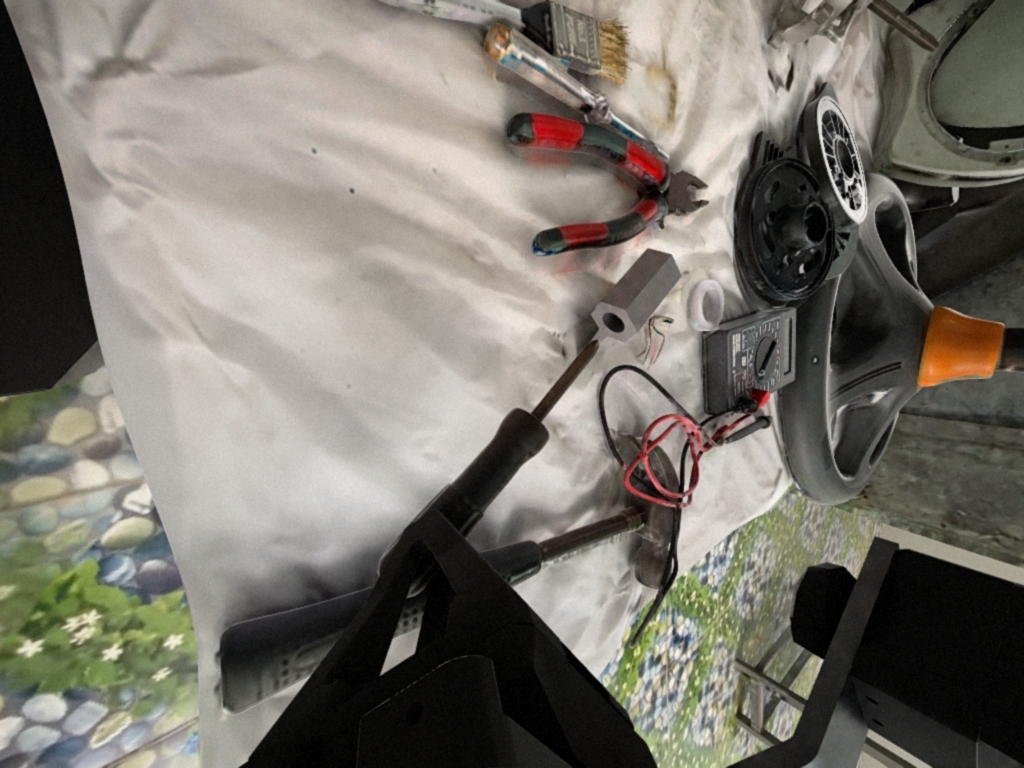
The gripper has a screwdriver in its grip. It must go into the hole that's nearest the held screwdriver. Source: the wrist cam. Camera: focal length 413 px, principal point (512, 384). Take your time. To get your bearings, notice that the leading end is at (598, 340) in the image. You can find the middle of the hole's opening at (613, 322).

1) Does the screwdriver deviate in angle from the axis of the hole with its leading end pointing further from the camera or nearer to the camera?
nearer

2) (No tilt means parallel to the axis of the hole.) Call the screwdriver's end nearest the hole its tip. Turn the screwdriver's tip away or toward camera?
away

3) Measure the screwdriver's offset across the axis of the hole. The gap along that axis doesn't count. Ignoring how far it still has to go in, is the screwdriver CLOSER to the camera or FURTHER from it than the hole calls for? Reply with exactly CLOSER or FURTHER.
CLOSER

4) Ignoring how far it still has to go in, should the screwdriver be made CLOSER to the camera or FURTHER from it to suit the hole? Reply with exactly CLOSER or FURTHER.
FURTHER

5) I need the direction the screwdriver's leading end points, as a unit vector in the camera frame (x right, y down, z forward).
[0.64, -0.71, 0.30]

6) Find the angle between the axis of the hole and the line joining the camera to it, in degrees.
53

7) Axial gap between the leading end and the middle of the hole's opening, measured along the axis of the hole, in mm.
15.9 mm

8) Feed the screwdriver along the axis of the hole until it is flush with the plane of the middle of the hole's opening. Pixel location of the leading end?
(616, 318)
